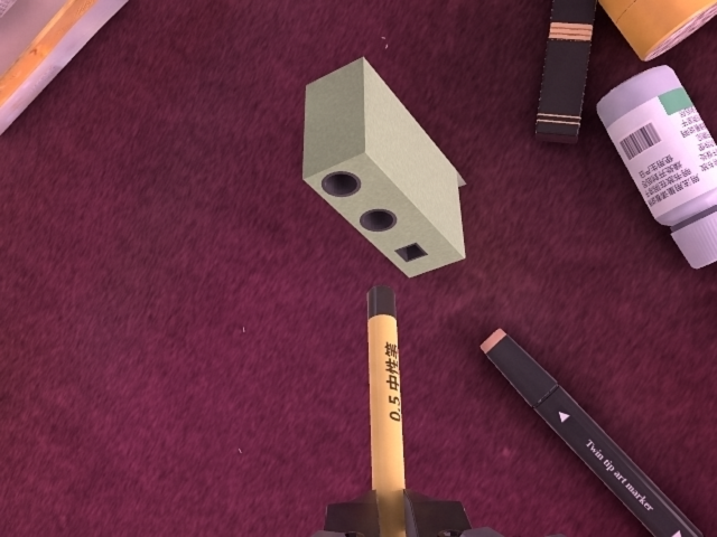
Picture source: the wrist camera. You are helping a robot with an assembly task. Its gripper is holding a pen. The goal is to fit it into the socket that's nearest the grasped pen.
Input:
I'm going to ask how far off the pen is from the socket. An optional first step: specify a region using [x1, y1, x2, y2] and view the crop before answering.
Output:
[250, 150, 500, 400]
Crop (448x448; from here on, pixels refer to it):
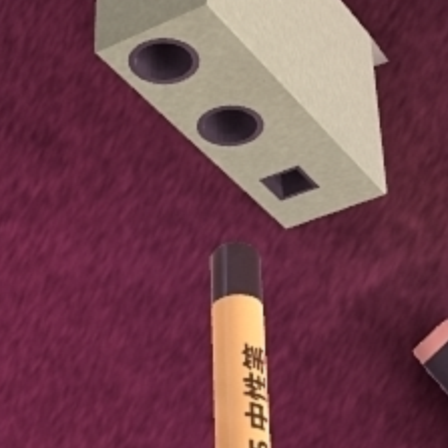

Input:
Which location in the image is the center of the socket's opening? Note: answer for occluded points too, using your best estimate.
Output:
[230, 126]

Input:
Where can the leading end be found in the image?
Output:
[235, 253]

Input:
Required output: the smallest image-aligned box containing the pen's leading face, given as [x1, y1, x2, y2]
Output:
[210, 239, 259, 266]

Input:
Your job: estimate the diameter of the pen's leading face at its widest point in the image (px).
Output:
49

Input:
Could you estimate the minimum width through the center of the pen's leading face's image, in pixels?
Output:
27

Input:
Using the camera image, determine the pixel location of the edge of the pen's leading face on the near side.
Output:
[234, 239]

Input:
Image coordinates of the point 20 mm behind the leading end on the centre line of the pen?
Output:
[238, 346]

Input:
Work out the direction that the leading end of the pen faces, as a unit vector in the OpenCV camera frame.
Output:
[-0.02, -0.81, 0.58]

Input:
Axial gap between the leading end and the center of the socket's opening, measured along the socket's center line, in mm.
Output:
26 mm

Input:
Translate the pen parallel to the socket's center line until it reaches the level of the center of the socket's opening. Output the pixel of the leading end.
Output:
[231, 138]

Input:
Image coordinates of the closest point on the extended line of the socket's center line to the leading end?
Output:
[234, 241]

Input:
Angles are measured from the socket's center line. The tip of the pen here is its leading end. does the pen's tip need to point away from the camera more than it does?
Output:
no

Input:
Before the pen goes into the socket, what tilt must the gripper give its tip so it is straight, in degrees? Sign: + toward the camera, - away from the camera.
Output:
+1.5°

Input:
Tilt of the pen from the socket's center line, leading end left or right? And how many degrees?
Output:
0.3° left

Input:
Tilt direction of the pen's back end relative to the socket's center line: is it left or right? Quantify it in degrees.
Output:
0.3° right

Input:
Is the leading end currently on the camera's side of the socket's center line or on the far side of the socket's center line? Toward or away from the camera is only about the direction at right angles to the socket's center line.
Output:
Far side

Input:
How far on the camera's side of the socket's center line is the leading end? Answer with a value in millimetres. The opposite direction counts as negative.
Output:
-4
